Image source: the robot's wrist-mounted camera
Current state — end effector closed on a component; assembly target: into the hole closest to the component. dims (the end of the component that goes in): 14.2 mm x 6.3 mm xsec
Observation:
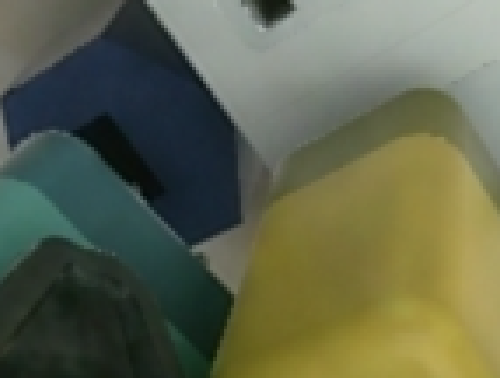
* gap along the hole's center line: 14 mm
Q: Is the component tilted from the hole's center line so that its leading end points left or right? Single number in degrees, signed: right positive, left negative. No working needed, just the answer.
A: 5.3
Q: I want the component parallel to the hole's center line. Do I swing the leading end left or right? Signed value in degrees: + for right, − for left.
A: -5.3
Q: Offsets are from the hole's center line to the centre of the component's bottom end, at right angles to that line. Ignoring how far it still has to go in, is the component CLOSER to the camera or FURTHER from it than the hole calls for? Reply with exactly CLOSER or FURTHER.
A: CLOSER
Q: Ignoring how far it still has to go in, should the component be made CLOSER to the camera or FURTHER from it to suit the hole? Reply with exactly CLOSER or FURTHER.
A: FURTHER
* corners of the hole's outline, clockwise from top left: (70, 132), (107, 111), (167, 192), (130, 211)
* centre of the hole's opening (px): (119, 162)
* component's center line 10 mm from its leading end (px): (135, 266)
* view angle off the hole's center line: 34.3 degrees
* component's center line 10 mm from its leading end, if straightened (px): (142, 270)
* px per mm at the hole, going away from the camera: 5.8
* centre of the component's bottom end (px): (162, 227)
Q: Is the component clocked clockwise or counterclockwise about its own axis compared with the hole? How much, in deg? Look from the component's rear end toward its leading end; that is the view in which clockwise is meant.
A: counterclockwise, 11.7 degrees
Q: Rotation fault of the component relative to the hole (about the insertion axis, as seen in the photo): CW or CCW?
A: CCW
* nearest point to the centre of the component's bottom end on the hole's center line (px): (89, 213)
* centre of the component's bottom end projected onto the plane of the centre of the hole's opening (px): (187, 174)
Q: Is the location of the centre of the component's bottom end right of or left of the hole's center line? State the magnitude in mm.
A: right, 9 mm
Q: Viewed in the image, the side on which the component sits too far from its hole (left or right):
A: Right
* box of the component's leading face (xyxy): [112, 177, 213, 274]
